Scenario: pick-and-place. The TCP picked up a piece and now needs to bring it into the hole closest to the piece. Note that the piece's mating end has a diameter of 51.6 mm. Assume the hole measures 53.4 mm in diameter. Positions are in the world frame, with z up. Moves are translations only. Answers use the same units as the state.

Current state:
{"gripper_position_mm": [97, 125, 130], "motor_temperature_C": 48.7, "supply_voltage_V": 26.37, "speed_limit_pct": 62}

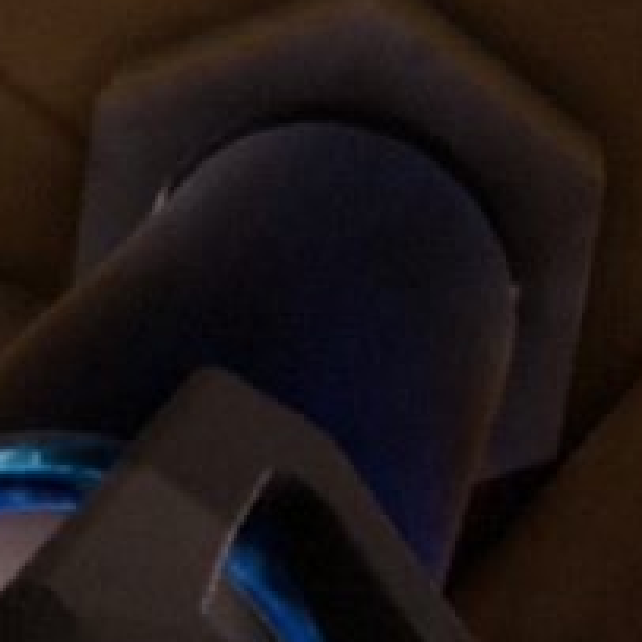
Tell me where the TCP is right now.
[97, 125, 130]
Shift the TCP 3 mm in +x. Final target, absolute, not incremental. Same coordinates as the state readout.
[100, 125, 130]
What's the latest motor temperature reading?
48.7 C
